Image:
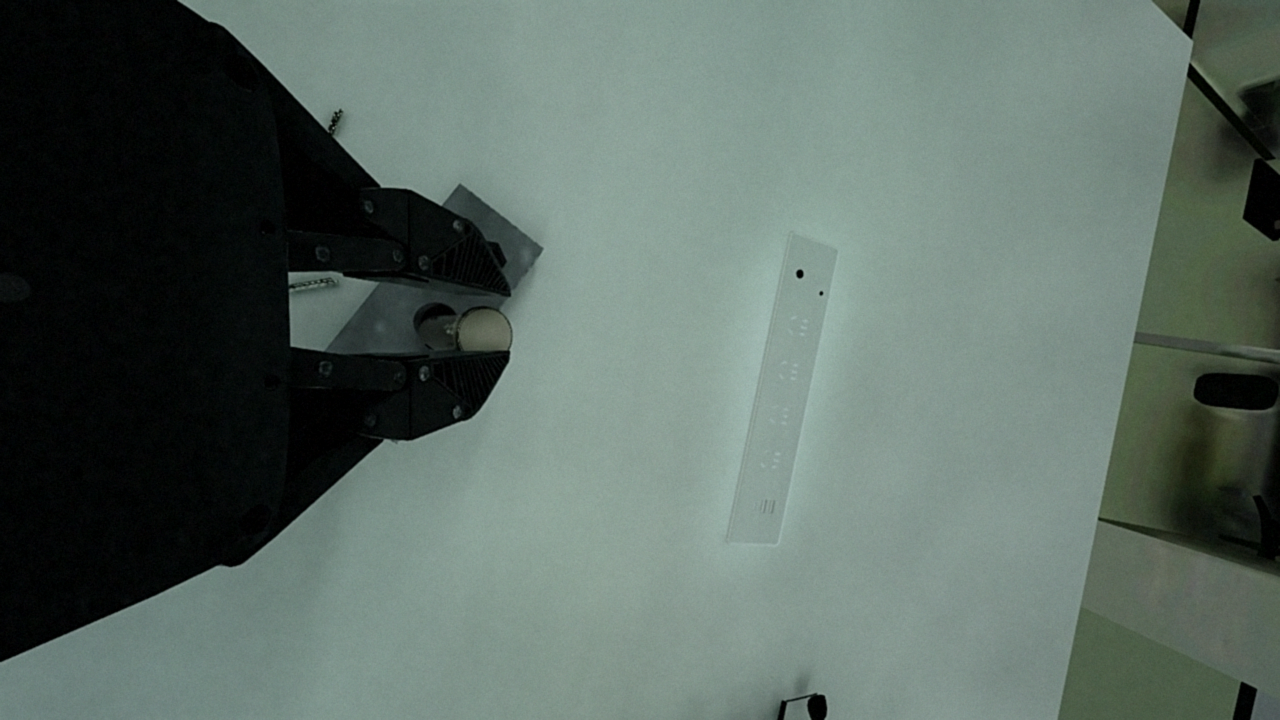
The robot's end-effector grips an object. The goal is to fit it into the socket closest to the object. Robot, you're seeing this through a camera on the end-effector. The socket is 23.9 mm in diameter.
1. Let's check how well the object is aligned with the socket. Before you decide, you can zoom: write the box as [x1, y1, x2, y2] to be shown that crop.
[360, 250, 530, 420]
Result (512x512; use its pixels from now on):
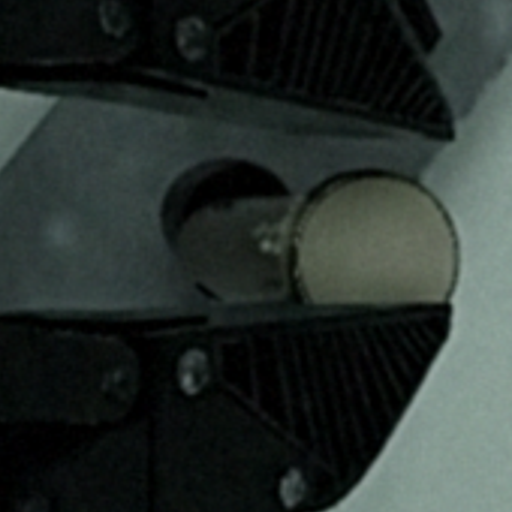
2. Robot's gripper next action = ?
Swing the object's back end 25° to the left, pivoting on its leading end. Move the object 5.9 mm toward the top of the picture. Then push it straight in.
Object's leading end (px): [233, 250]
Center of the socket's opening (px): [230, 220]
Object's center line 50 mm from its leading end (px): [341, 256]
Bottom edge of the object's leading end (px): [235, 302]
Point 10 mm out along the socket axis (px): [222, 219]
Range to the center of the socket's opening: 26.5 cm
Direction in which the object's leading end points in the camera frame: [-0.70, -0.06, 0.71]
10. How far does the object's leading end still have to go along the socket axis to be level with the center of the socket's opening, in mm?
Hard to tell from nearly end-on: probably 0 to 15 mm. A side view would help.
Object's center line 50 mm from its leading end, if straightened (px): [188, 254]
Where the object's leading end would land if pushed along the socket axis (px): [239, 250]
